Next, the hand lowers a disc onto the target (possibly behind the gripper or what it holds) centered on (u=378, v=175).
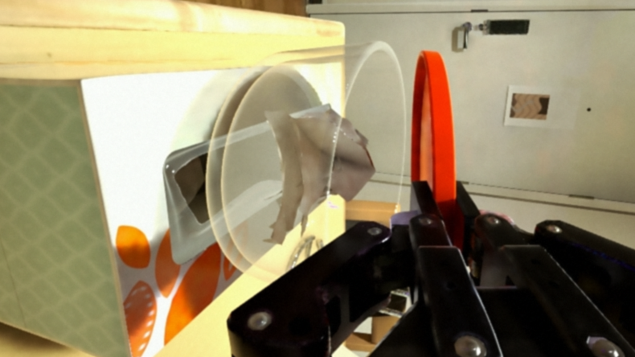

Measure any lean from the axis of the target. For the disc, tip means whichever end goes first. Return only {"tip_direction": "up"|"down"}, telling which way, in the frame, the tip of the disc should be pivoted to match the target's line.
{"tip_direction": "up"}
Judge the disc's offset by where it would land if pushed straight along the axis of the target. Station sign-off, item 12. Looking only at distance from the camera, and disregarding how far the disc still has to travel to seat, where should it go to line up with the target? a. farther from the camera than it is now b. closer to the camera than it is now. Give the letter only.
b
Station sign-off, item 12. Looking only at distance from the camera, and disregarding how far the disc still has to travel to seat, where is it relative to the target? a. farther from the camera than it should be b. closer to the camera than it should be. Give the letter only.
a
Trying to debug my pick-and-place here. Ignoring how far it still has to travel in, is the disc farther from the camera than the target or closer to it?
Farther
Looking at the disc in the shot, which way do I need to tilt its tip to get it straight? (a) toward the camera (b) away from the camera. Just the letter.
b
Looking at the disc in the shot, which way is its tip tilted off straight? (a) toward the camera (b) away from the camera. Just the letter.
a
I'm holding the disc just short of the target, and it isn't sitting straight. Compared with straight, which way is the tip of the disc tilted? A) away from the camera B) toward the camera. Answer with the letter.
B
